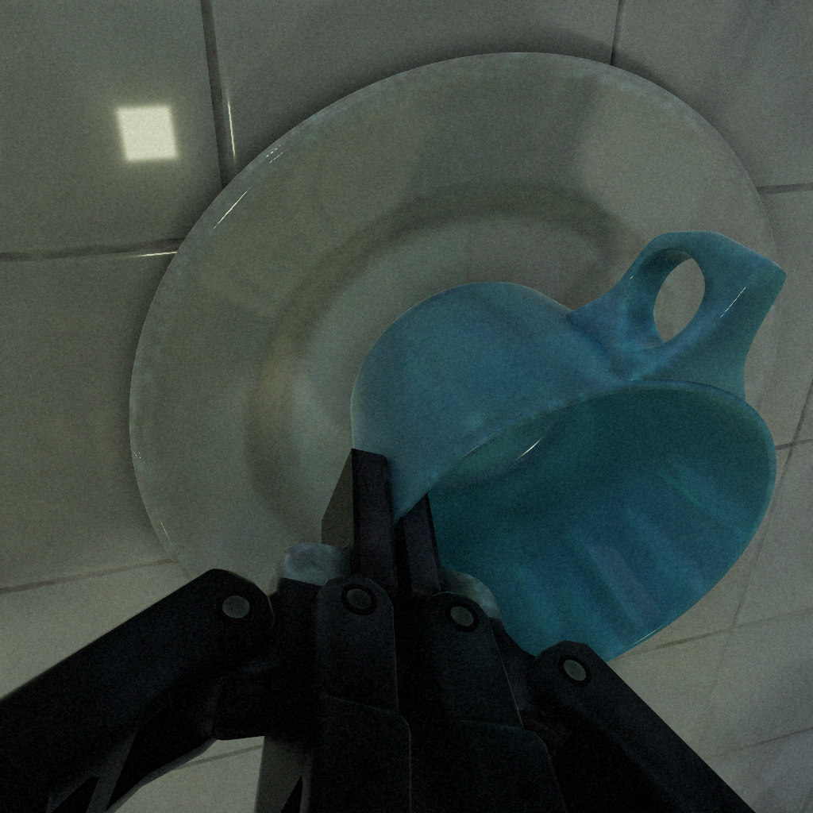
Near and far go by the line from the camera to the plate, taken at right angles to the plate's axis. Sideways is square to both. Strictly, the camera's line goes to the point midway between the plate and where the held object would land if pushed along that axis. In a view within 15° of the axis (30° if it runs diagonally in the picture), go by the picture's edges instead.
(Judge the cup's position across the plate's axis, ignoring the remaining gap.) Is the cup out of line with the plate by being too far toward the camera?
Yes
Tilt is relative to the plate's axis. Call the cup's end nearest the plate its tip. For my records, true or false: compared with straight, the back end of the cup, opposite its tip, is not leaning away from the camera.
False
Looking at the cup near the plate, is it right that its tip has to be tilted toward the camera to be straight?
No
